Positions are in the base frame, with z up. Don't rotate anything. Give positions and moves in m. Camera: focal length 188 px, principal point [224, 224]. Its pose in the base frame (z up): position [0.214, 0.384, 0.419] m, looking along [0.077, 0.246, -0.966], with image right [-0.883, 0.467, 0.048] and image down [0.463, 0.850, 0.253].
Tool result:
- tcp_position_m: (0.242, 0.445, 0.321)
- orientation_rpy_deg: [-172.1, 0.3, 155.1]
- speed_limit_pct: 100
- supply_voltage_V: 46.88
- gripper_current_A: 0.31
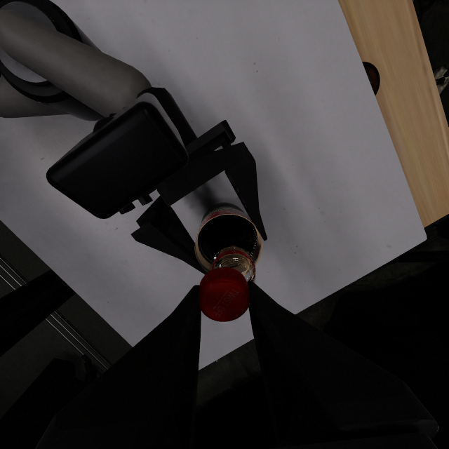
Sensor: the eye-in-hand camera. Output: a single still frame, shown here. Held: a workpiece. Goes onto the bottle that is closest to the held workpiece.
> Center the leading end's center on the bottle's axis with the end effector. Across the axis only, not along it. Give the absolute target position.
(0.234, 0.446, 0.321)

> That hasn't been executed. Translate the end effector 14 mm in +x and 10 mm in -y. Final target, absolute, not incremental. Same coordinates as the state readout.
(0.256, 0.435, 0.321)
